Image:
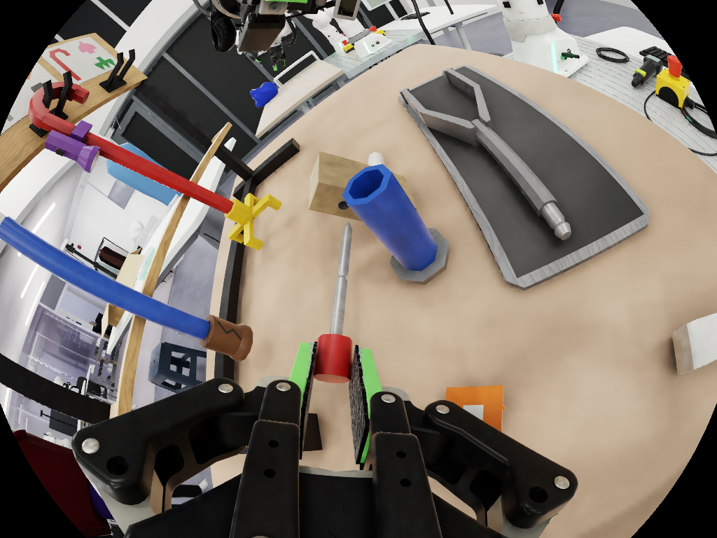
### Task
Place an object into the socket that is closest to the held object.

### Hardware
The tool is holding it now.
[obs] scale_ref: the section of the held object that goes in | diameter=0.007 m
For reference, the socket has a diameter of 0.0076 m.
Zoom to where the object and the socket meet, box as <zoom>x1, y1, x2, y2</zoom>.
<zoom>290, 170, 390, 270</zoom>
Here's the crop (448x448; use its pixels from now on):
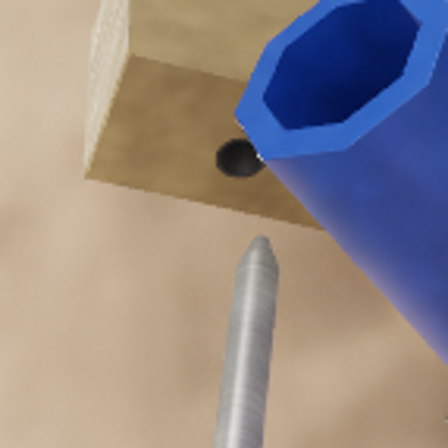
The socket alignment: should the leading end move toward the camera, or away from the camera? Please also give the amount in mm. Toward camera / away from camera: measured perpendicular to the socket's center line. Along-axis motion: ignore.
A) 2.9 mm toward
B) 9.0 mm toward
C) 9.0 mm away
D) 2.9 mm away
A
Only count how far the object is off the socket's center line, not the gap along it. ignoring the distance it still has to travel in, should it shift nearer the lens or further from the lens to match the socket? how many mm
nearer the lens, 2.9 mm
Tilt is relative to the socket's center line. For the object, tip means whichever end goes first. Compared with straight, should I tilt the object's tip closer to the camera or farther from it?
Closer to the camera.
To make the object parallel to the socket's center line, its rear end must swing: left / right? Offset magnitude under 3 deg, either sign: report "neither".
Right
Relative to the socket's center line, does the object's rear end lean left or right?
Left
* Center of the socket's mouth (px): x=241, y=158
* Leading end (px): x=261, y=240
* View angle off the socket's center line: 40 deg
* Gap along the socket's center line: 17.6 mm
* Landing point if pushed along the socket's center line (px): x=253, y=169
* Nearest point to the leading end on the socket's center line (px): x=248, y=229
